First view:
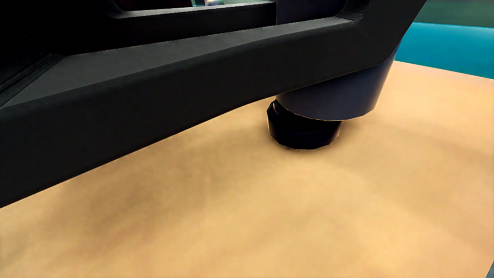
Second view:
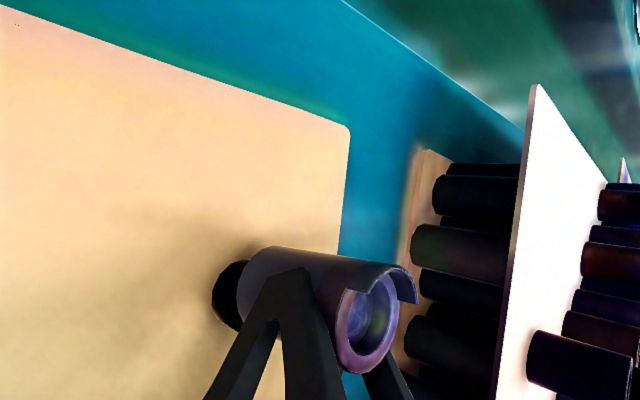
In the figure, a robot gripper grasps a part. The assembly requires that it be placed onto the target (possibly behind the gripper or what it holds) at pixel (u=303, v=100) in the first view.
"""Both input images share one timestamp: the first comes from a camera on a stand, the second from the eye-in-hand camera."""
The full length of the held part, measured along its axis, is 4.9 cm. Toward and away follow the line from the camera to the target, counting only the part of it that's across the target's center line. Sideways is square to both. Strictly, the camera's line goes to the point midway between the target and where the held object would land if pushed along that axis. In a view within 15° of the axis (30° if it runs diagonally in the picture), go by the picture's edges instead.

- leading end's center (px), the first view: [322, 94]
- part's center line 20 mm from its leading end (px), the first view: [335, 24]
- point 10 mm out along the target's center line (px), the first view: [305, 71]
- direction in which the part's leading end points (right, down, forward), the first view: [0.07, 0.77, 0.64]
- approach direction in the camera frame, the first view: [0.14, 0.74, 0.65]
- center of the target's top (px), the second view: [258, 300]
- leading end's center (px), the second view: [271, 288]
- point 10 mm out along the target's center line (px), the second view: [276, 308]
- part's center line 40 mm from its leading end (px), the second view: [362, 314]
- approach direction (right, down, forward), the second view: [-0.71, -0.08, 0.70]
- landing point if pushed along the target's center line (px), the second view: [268, 286]
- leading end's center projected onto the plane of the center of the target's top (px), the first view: [322, 99]
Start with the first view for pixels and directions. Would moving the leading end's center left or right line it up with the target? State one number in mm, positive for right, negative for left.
-6
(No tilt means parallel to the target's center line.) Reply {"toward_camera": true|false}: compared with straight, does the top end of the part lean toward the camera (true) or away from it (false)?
{"toward_camera": false}
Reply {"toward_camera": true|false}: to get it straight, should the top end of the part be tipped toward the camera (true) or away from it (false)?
{"toward_camera": true}
